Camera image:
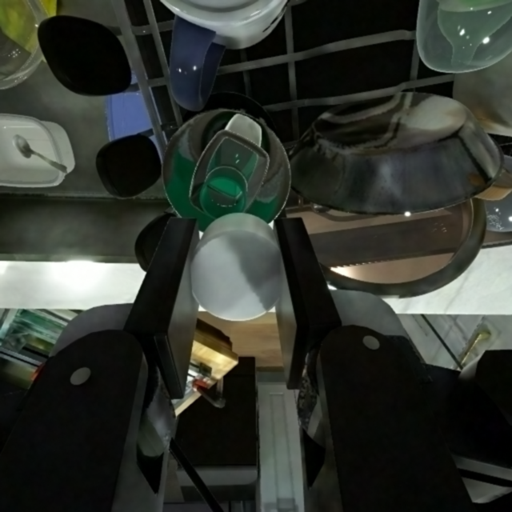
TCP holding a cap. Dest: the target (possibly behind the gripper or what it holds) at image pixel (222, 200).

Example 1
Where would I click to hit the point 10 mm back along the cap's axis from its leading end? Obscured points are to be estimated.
(238, 265)
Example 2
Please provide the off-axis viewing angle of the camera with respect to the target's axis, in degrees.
21
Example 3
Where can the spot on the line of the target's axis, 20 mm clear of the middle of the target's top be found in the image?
(218, 219)
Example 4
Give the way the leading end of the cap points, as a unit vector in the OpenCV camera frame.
[-0.03, -0.35, 0.94]
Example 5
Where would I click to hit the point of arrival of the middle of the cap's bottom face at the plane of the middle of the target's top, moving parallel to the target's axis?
(243, 197)
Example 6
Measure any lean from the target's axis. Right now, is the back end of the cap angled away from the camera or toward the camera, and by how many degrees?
Toward the camera, 11 degrees
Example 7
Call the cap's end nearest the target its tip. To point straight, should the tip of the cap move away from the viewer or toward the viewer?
toward
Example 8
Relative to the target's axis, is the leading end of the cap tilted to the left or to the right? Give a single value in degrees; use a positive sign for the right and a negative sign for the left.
1
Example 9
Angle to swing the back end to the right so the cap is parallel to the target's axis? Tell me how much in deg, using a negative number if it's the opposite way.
1
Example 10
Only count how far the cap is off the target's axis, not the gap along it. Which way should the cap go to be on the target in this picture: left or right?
left
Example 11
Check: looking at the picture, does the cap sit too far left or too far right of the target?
Too far right
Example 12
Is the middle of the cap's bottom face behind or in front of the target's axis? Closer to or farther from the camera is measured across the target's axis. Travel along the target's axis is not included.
in front
